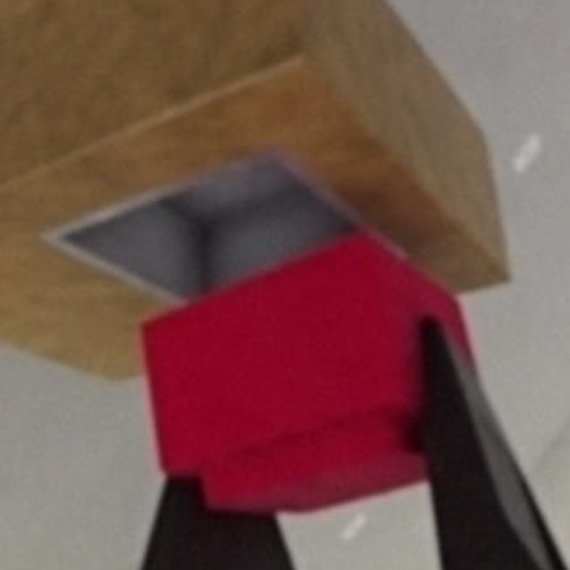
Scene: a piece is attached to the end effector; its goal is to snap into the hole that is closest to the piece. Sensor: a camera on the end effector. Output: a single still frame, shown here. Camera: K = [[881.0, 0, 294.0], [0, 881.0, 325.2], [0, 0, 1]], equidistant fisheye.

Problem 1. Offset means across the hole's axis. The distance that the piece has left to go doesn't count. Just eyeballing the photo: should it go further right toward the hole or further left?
It should go further left.
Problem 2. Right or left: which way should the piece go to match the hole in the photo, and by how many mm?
Left, 10.0 mm
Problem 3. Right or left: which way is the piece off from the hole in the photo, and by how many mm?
Right, 10.0 mm
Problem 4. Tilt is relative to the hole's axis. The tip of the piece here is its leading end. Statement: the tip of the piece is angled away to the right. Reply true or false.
false
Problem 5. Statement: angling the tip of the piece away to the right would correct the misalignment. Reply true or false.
true
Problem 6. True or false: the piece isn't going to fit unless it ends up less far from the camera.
True
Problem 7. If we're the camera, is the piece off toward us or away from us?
away from us
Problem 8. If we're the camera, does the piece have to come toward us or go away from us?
toward us
